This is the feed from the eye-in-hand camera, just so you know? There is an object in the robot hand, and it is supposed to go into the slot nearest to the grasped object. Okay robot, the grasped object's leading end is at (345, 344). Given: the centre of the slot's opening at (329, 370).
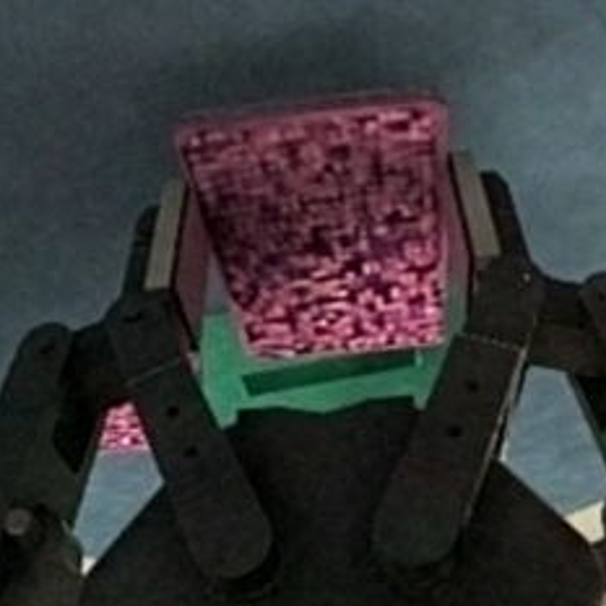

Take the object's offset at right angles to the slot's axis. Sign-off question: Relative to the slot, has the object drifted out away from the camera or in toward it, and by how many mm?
In toward the camera, 10.3 mm

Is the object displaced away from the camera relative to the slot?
No
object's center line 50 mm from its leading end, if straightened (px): (327, 242)
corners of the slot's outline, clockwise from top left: (239, 375), (416, 342), (421, 364), (242, 398)
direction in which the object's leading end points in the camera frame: [0.11, 0.62, 0.78]

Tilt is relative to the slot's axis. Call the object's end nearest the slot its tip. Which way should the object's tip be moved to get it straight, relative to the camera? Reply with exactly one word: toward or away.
away

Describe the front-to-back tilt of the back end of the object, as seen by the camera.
Leaning away from the camera
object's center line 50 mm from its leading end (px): (327, 231)
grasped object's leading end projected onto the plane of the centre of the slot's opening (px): (353, 392)
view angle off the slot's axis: 29°
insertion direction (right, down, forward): [0.11, 0.57, 0.82]

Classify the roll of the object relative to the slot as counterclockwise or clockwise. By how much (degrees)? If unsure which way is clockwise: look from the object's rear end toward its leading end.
clockwise, 6°

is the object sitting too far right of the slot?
yes

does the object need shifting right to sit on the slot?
no
